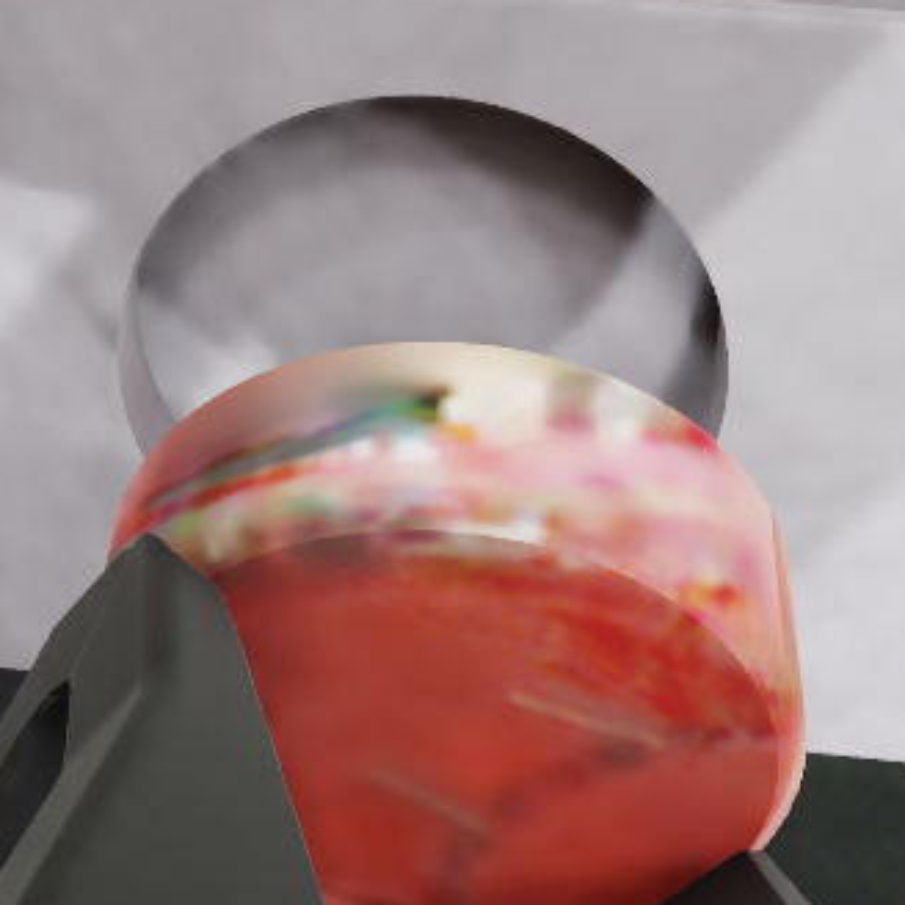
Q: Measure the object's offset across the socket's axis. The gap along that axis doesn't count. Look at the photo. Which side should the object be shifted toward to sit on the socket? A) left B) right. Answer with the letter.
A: A
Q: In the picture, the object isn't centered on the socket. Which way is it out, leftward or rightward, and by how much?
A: Rightward, 3.6 mm
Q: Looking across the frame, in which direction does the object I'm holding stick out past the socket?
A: To the right.
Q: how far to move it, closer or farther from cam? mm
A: closer, 0.7 mm
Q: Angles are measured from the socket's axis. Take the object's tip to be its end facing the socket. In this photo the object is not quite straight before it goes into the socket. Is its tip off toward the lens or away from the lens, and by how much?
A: Toward the lens, 12.1°
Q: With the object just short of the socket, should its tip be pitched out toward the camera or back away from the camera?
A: Back away from the camera
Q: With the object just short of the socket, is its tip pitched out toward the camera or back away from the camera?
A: Out toward the camera
